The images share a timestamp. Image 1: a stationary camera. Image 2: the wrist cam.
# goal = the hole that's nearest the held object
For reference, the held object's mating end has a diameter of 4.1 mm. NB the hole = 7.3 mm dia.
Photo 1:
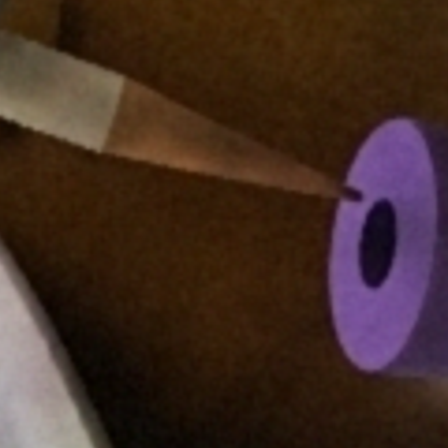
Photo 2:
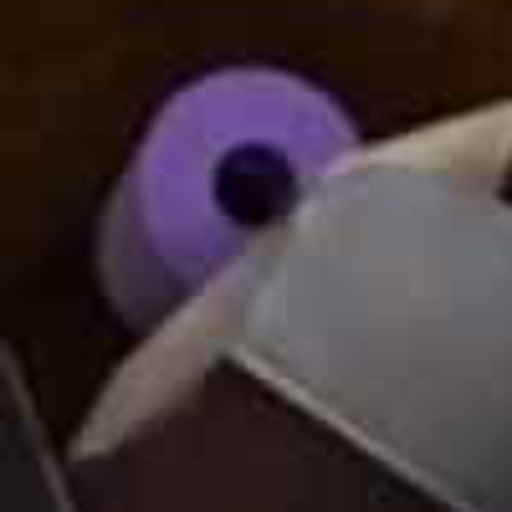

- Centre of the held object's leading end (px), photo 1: (361, 197)
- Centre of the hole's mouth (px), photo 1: (377, 243)
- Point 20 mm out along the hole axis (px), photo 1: (131, 202)
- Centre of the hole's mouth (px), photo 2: (254, 184)
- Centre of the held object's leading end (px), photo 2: (284, 210)
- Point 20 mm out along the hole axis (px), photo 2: (293, 140)
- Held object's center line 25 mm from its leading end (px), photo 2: (372, 188)
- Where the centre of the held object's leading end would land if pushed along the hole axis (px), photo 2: (281, 213)
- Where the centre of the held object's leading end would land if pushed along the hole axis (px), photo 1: (382, 201)

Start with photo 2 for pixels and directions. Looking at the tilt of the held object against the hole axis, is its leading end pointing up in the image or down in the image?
Up

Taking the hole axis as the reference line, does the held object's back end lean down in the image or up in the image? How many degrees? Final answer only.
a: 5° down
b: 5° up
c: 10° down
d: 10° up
a

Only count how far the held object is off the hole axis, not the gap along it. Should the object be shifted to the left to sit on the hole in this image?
Yes

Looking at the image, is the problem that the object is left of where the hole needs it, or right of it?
It's right of it.

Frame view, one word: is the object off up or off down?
down

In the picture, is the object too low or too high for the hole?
It's too low in the picture.

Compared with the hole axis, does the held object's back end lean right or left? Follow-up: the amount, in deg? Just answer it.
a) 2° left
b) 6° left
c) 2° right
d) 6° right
d

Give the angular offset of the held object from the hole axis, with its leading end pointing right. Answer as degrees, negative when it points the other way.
-6
